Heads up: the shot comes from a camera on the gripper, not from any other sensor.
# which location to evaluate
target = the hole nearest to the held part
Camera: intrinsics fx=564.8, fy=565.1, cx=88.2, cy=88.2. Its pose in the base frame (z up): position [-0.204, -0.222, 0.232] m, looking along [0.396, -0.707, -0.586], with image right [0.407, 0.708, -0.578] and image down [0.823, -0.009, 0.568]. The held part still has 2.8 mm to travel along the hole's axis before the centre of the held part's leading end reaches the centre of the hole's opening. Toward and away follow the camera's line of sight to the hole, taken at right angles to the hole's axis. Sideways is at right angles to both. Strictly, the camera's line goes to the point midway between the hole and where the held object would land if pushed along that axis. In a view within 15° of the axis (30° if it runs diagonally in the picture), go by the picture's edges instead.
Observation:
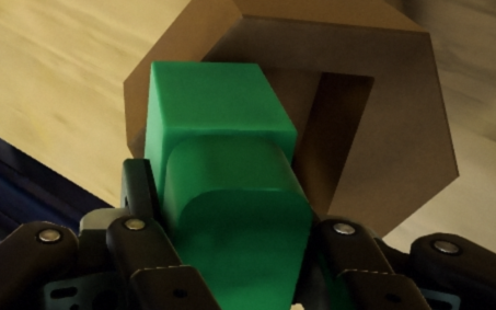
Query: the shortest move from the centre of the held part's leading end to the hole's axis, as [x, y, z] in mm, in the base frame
[17.6, 22.5, -17.2]
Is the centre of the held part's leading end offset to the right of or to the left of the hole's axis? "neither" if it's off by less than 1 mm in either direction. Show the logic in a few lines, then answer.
Leading end at [194, 152], hole at [294, 161]
Gap along the axis ≈ 2.8 mm
Pushed straight in, it lands at [192, 148]
Its miss has a component of 89.6 px to the left
Scale that way ≈ 3.18 px/mm
Offset = 89.6 / 3.18 = 28.2 mm
Final answer: Left
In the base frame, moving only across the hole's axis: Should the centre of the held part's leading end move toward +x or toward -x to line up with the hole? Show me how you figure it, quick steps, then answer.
Move to the right ≈ 28.2 mm, along [-0.01, 0.79, -0.61]
Move away from the viewer ≈ 17.9 mm, along [1.00, 0.01, -0.01]
x: 28.2 × -0.01 + 17.9 × 1.0 = 17.6 mm
Final answer: +x
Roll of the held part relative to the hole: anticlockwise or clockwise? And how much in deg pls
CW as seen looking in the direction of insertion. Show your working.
Across its leading end, its midline runs from [144, 151] to [243, 154]
Matched to the hole, that would run from [145, 148] to [242, 157]
So it's rolled about 4° anticlockwise
Final answer: 4° anticlockwise
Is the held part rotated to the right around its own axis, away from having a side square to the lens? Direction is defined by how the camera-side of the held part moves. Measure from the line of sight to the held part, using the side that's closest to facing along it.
Yes
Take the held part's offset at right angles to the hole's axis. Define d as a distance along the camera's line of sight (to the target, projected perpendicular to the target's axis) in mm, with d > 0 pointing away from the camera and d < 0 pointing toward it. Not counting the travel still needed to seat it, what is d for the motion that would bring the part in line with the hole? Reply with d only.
17.9
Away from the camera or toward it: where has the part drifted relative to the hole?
Toward it
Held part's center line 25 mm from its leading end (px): [207, 202]
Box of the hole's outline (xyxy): [224, 66, 375, 242]
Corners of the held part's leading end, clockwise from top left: [151, 60], [259, 63], [230, 231], [138, 228]
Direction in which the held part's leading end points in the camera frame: [0.02, -0.45, 0.89]
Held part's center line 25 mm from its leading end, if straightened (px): [206, 202]
